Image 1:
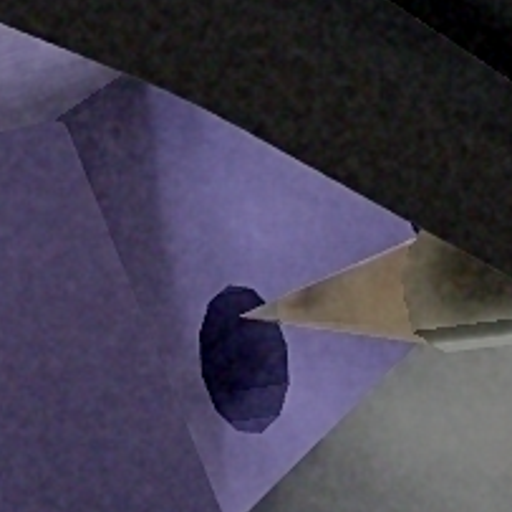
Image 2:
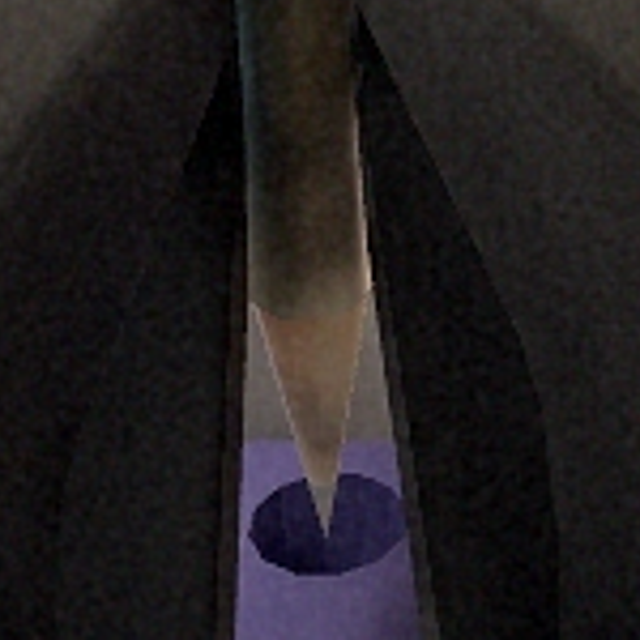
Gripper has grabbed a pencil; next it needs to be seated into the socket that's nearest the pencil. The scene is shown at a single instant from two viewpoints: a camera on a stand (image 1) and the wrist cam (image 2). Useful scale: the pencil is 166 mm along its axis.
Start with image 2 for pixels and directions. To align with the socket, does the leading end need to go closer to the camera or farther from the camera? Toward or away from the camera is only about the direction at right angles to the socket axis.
Farther

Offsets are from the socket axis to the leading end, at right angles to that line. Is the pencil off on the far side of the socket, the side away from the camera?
No

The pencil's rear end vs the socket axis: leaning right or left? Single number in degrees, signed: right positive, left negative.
0

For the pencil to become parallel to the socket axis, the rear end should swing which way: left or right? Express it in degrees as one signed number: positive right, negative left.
0

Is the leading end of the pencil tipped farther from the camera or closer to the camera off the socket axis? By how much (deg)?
Closer, 1 degree
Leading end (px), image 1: (238,316)
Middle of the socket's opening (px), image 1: (245,359)
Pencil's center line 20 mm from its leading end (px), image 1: (483,283)
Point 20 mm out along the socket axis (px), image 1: (486,323)
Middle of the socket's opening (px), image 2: (328,521)
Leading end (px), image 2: (326,539)
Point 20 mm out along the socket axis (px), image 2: (308,225)
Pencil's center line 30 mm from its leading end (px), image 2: (297,72)
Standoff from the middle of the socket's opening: 1 mm
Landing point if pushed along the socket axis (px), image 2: (327,555)
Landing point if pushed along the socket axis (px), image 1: (225,318)

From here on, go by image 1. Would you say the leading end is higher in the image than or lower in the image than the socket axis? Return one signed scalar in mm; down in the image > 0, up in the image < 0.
-3

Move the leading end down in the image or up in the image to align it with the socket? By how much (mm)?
Down, 3 mm

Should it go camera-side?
No.

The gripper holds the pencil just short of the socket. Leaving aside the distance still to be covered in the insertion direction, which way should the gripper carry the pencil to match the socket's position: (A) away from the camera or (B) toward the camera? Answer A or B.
A
